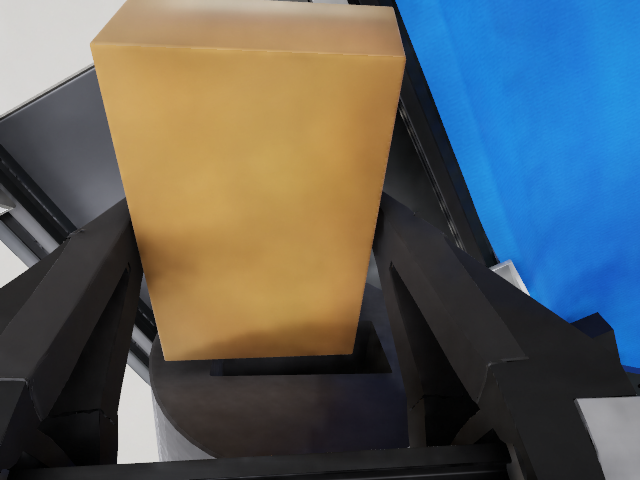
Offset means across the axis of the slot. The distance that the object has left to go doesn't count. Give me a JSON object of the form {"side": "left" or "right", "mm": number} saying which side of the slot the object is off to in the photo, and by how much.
{"side": "left", "mm": 14.8}

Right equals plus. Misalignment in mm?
-14.8 mm

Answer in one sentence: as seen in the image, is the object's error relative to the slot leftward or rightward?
Its error is leftward.

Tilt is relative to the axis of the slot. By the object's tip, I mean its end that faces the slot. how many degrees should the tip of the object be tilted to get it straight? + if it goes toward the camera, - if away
+12°

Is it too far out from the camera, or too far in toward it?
Too far in toward the camera, 1.3 mm.

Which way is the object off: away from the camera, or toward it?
toward

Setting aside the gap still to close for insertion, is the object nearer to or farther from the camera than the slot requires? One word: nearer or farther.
nearer
